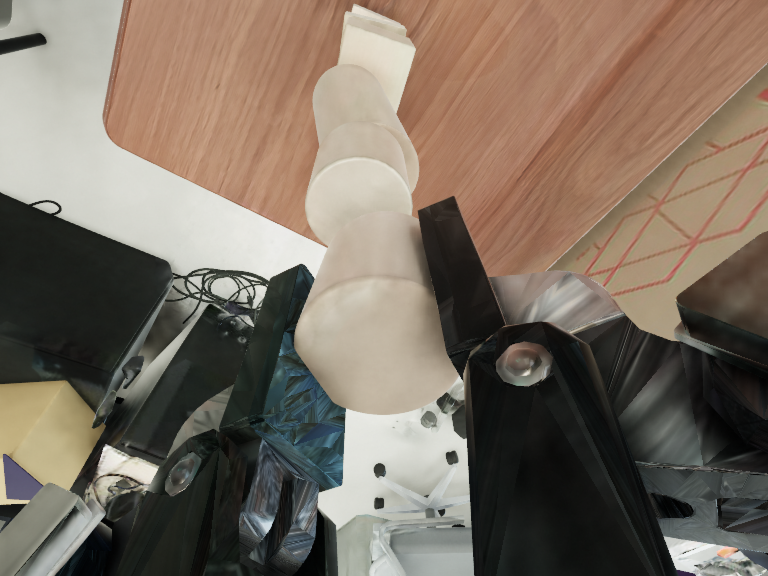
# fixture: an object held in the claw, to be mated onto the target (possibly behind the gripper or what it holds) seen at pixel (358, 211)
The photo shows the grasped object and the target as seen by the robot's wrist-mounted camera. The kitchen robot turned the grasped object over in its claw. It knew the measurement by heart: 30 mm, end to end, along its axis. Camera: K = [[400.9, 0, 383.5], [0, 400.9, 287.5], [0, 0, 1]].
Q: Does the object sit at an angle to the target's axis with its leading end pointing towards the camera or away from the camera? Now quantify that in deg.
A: 9° away
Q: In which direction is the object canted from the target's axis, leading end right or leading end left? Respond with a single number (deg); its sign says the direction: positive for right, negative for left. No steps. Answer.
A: 4
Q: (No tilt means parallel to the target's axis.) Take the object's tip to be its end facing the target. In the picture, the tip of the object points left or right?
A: right
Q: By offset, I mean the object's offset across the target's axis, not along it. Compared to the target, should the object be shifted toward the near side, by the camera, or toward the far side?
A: Toward the near side, 4 mm.
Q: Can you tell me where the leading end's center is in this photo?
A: [386, 270]
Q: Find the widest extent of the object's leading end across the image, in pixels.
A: 126
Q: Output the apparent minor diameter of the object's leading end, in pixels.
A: 112
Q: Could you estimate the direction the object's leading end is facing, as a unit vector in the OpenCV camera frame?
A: [0.04, -0.49, 0.87]
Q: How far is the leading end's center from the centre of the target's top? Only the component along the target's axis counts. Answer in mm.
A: 22 mm
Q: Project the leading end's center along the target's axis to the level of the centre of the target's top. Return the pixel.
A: [384, 223]
